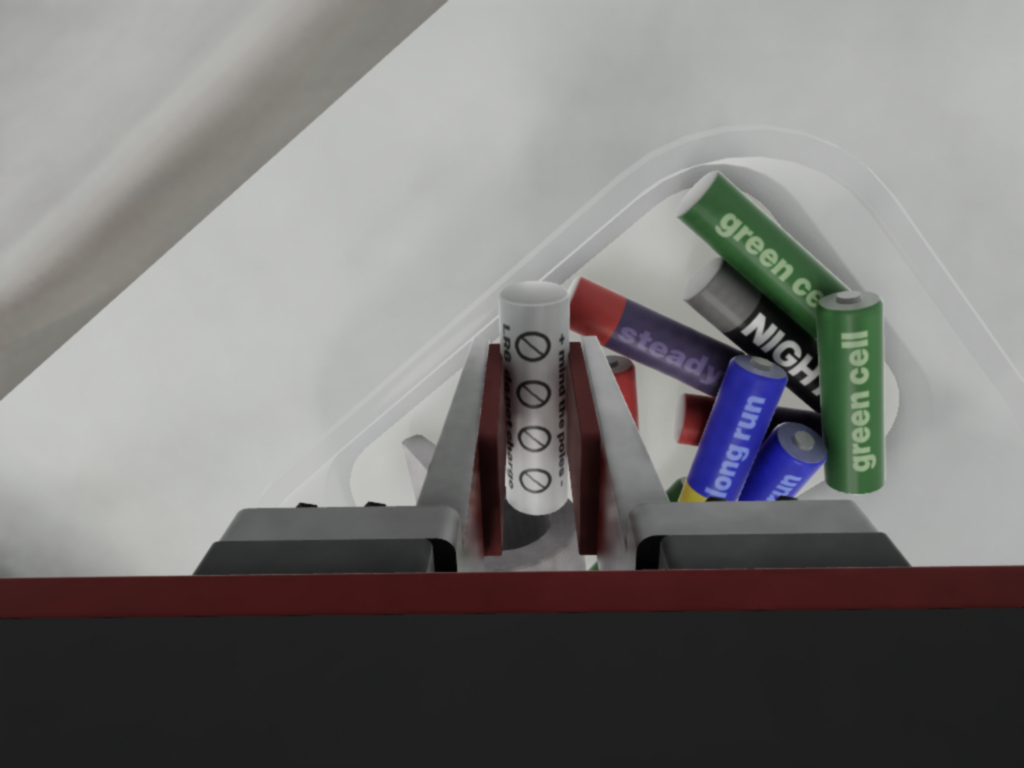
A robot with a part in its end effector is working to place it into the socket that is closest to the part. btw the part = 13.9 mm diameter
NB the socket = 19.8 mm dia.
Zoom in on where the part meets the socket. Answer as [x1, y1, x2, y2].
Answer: [380, 290, 670, 580]
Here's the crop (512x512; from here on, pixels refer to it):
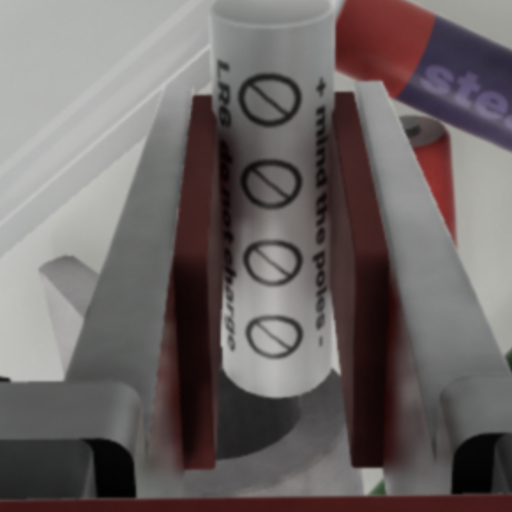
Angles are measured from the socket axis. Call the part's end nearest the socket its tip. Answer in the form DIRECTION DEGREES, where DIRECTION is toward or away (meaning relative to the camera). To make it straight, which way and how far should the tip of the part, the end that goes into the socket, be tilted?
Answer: toward 3
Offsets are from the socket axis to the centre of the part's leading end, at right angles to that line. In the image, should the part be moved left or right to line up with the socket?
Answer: Left
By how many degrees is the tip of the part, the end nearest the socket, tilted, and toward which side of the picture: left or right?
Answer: 7° to the left
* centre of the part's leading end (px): [277, 376]
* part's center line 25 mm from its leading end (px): [274, 204]
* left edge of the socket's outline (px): [151, 424]
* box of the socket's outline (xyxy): [152, 368, 303, 460]
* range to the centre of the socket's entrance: 16.1 cm
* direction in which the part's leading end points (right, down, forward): [0.03, 0.90, 0.44]
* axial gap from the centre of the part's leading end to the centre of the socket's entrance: 4.5 mm
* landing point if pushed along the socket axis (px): [282, 405]
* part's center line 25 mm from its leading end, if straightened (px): [250, 202]
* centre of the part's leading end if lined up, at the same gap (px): [222, 382]
